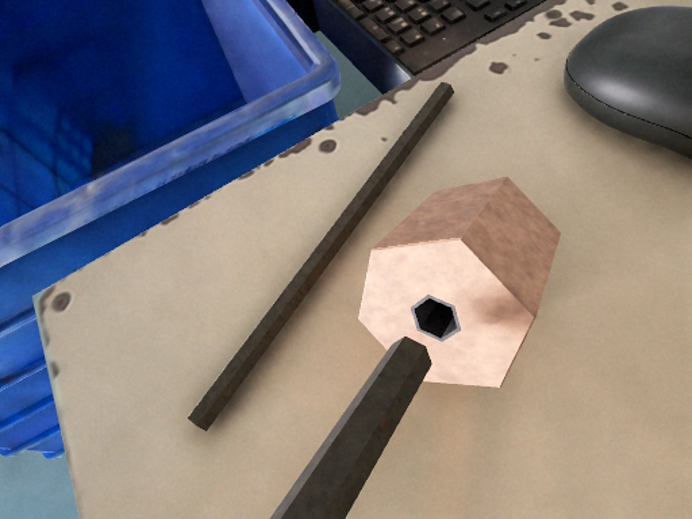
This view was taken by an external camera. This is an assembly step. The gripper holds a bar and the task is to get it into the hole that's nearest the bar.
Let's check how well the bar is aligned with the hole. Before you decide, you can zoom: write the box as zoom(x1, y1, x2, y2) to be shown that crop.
zoom(300, 270, 510, 480)
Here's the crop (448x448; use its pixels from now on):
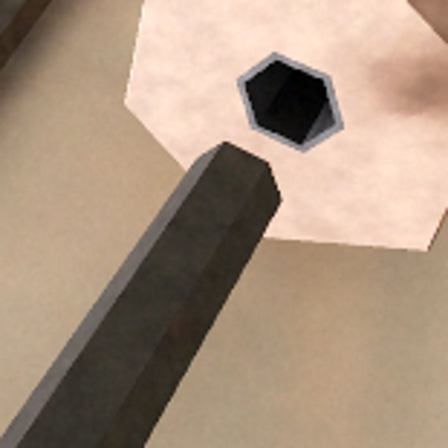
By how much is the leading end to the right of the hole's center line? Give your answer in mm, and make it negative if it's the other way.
-0.2
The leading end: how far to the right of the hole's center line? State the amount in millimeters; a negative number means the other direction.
-0.2
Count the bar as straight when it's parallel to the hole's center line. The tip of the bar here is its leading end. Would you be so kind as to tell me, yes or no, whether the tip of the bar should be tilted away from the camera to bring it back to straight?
Yes
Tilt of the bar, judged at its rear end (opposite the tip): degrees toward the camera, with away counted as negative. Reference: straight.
-5°
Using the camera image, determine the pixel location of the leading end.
(239, 178)
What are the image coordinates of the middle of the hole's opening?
(289, 103)
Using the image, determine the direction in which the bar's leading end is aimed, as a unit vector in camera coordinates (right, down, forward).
[0.52, -0.49, 0.70]
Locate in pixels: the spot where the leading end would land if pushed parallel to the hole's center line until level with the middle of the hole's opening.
(287, 102)
